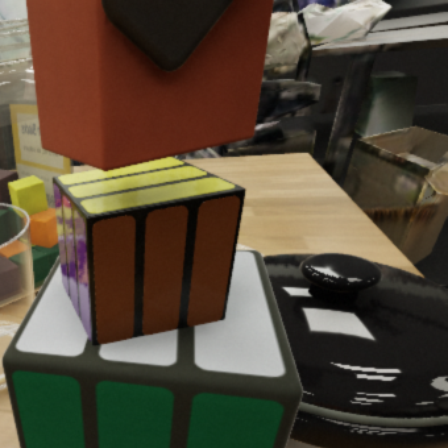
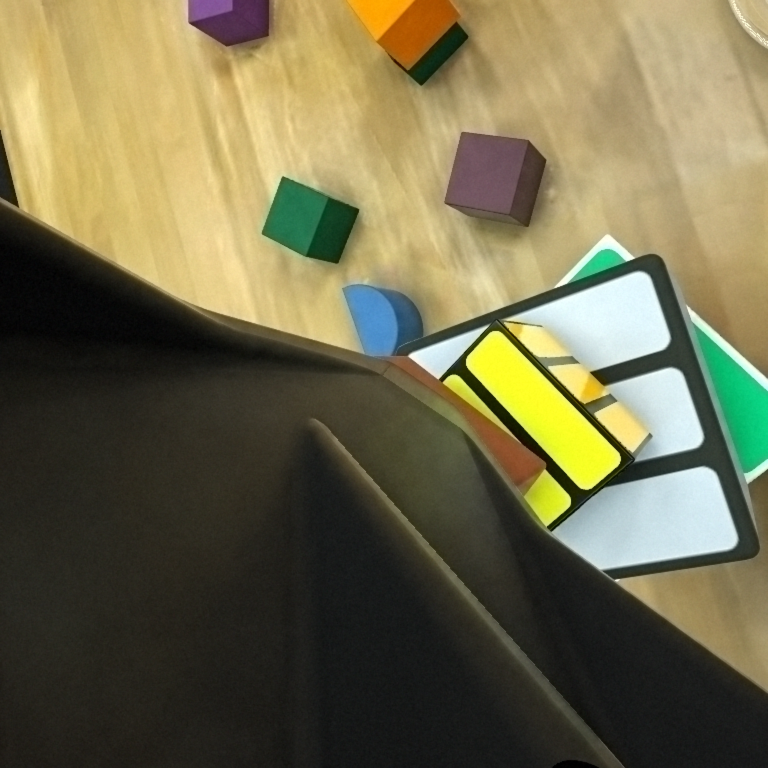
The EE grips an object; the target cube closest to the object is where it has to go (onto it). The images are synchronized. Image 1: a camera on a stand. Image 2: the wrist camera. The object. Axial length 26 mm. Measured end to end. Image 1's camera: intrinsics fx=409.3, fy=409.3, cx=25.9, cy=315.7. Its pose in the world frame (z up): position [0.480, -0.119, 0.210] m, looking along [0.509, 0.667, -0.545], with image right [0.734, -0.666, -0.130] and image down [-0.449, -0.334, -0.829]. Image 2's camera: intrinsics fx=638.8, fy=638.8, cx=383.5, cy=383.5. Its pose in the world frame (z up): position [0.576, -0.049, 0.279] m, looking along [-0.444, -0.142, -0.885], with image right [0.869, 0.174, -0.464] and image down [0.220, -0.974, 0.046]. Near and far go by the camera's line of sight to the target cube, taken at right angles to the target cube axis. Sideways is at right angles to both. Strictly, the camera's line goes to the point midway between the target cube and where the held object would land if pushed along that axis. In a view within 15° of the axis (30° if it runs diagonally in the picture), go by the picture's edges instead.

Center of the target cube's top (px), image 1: (136, 181)
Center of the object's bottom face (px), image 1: (136, 144)
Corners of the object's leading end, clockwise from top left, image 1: (40, 149), (157, 125), (255, 138), (104, 173)
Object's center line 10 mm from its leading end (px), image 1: (136, 78)
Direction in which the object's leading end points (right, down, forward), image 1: [0.13, 0.84, 0.52]
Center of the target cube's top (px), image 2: (494, 450)
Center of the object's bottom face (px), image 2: (426, 476)
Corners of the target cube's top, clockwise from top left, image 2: (495, 316), (636, 460), (494, 580), (377, 441)
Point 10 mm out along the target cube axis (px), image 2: (472, 460)
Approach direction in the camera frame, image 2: [0.46, -0.05, 0.88]
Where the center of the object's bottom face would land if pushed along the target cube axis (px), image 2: (448, 466)
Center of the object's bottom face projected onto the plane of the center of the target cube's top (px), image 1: (135, 194)

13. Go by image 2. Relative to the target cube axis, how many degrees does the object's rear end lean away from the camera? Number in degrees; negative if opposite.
-1

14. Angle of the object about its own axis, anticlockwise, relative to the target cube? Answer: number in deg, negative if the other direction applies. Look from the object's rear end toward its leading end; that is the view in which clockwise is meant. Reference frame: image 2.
+10

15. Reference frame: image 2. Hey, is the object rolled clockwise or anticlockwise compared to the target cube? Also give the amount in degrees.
10° anticlockwise

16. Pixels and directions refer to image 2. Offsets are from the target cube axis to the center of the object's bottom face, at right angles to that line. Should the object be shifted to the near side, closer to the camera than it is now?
Yes

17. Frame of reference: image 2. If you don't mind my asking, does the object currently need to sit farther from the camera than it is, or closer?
closer
